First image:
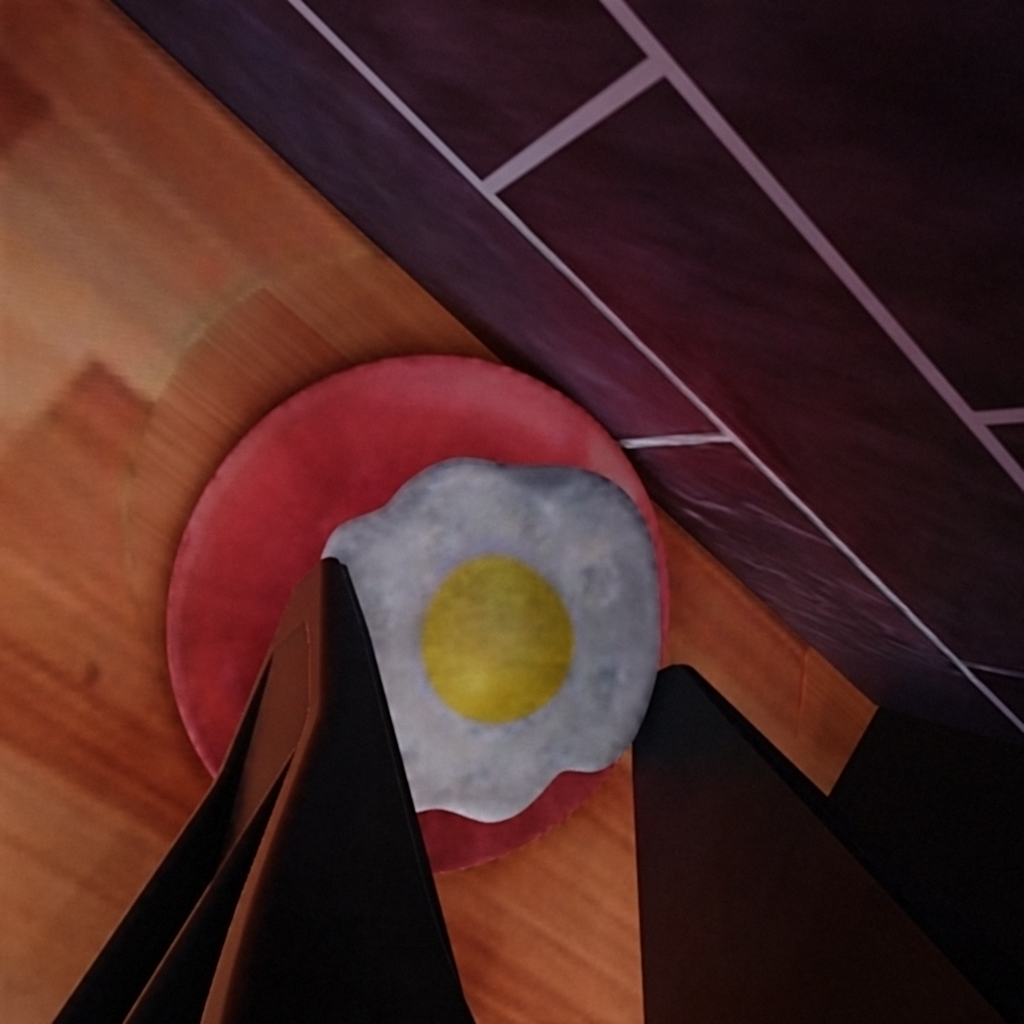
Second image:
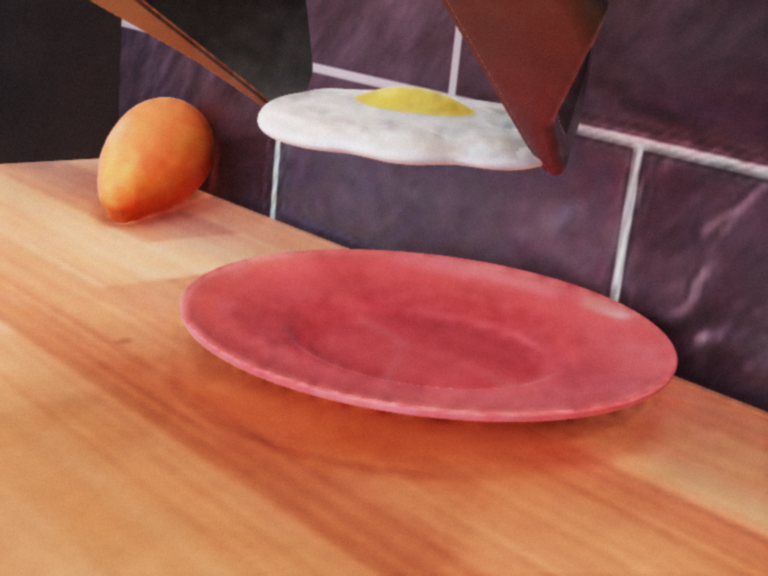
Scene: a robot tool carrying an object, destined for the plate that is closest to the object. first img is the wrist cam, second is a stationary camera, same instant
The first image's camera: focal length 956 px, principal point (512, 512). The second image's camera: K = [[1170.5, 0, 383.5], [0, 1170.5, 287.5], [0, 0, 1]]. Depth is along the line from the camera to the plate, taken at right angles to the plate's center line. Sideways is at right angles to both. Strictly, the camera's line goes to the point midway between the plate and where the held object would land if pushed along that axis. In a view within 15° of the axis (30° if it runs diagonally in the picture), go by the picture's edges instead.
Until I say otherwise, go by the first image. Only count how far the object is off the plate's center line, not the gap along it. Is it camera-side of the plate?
Yes.
